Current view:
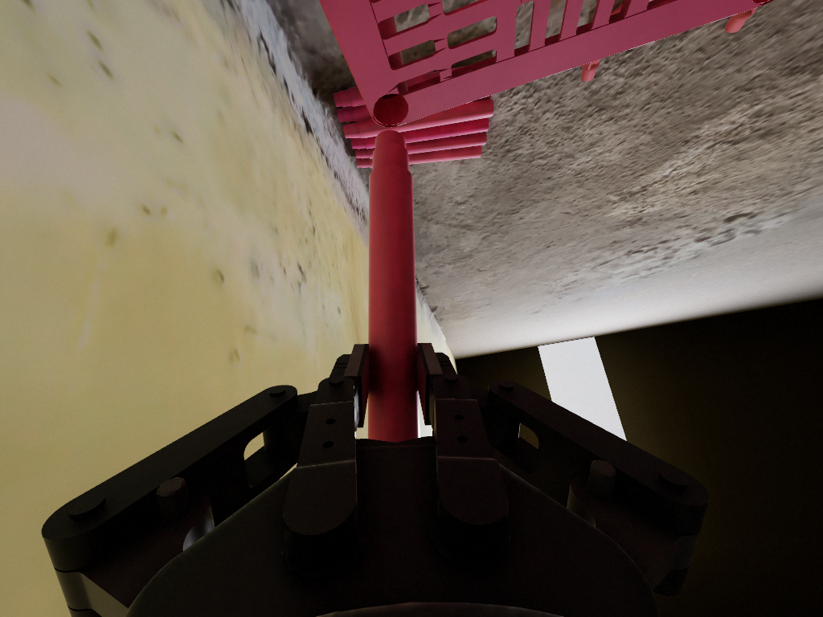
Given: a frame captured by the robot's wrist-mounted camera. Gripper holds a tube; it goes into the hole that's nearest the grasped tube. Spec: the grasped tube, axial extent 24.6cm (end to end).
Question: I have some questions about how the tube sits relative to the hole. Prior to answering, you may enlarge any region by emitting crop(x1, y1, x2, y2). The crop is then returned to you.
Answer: crop(310, 90, 490, 270)
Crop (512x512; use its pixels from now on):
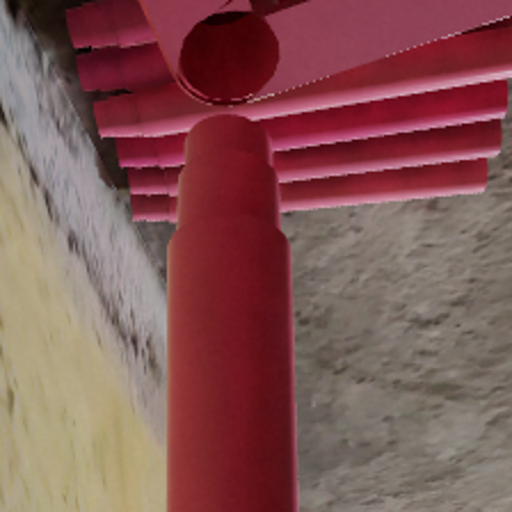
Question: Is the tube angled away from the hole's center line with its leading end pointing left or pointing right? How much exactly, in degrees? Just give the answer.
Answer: 7.0° right
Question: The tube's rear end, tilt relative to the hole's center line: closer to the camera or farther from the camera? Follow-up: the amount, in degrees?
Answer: 3.6° farther
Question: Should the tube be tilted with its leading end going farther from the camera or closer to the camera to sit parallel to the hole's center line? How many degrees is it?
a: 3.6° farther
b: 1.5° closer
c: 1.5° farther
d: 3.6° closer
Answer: a
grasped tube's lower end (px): [228, 147]
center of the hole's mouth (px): [229, 57]
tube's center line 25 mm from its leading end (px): [229, 255]
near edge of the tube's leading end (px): [222, 114]
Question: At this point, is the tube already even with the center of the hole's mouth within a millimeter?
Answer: no
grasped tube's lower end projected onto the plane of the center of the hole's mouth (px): [214, 59]
